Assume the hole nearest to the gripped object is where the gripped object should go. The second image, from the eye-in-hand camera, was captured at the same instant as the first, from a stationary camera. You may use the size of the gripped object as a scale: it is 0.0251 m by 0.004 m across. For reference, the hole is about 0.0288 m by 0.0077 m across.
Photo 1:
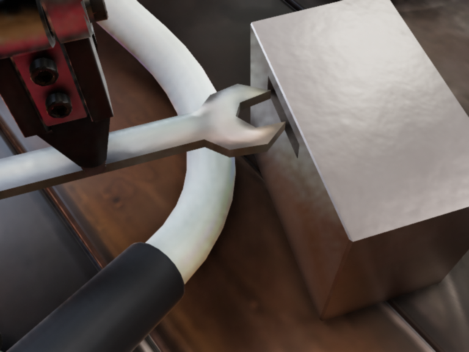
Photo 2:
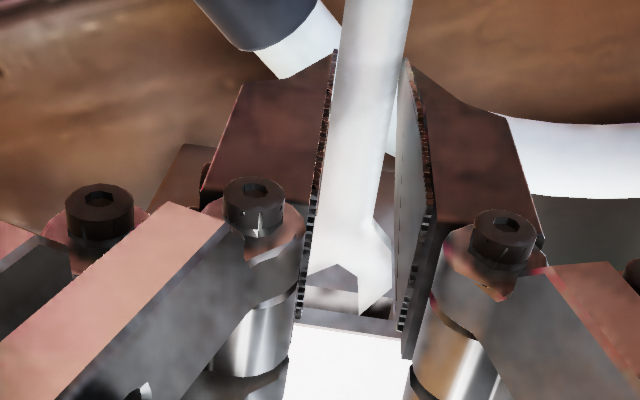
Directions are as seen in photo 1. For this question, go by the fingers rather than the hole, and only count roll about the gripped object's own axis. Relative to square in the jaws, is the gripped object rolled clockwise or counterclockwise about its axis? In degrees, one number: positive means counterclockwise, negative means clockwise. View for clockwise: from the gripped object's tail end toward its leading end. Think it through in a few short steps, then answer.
Across its leading end, its midline runs from (270, 92) to (286, 128)
Square in the fingers, that would run from (270, 92) to (286, 128)
So it's rolled about 0°
Answer: 0
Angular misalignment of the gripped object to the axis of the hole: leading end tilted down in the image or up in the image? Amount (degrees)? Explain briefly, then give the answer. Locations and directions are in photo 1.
Leading end at (278, 110)
50 mm back along its center line: (119, 148)
If it were straight, that would be at (121, 151)
The difference has a component of 3.6 px up in the image
At about 3.36 px/mm, that's 3.6 / 3.36 = 1.1 mm
Its tail end leans asin(1.1 / 50) = 1° that way, so its leading end points down in the image
Answer: 1° down
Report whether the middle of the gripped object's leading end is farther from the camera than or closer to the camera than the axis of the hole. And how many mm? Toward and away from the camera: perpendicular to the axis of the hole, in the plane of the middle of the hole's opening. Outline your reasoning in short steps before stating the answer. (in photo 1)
Photo 1: leading end at (278, 110), hole at (282, 116)
Photo 2: leading end at (329, 306), hole at (330, 299)
Let g be the gap along the axis, d the offset away from photo 1's camera, and s the offset downward in photo 1
s ≈ -2.2 mm
In photo 1 it looks 0.7 mm out along the axis: 0.97 g + 0.24 d = 0.7
In photo 2 it looks -0.1 mm across the axis (right is positive): 0.56 d - 0.83 s = -0.1
Solving: g = 1.6 mm, d = -3.4 mm
Answer: 3.4 mm closer
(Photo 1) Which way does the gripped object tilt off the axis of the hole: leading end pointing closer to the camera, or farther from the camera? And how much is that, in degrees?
1° farther
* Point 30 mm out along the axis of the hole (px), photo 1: (191, 140)
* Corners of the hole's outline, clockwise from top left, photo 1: (268, 75), (299, 144), (297, 159), (267, 90)
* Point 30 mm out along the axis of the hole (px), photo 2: (348, 189)
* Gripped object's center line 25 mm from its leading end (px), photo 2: (344, 215)
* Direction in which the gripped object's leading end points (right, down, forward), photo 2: [-0.12, 0.82, 0.56]
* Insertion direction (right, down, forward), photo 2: [-0.11, 0.83, 0.54]
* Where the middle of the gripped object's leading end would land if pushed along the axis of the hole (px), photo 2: (328, 311)
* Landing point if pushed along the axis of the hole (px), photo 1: (283, 108)
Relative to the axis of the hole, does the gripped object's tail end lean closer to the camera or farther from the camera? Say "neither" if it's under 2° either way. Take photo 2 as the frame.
neither
